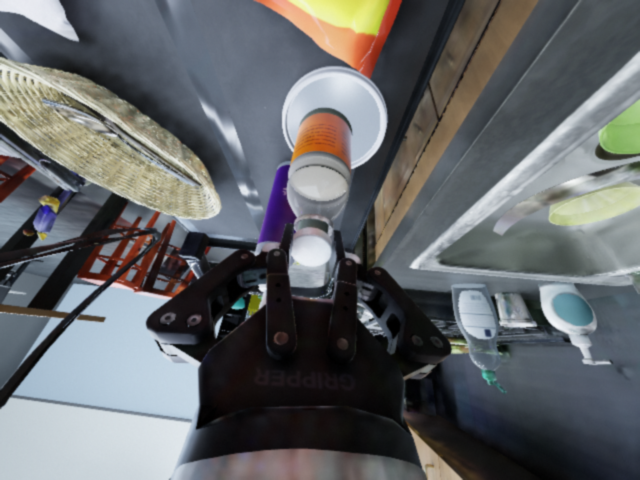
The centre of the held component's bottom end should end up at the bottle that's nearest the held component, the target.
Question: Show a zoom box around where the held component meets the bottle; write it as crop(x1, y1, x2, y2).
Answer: crop(240, 170, 340, 270)
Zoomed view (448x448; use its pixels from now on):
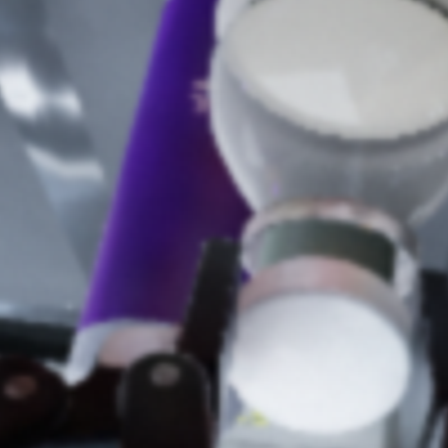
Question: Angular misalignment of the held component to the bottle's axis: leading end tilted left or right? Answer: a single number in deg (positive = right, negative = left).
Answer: 0.0
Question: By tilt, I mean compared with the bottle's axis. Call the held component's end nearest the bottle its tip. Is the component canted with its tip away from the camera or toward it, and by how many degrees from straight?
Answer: Tip away from the camera, 23.0°
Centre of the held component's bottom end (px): [320, 333]
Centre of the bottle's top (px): [331, 268]
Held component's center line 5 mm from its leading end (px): [318, 351]
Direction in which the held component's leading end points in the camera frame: [0.05, -0.64, 0.77]
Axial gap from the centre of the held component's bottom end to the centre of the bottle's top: 14.3 mm
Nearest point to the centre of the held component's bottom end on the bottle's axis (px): [323, 334]
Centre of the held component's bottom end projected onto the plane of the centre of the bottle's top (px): [329, 267]
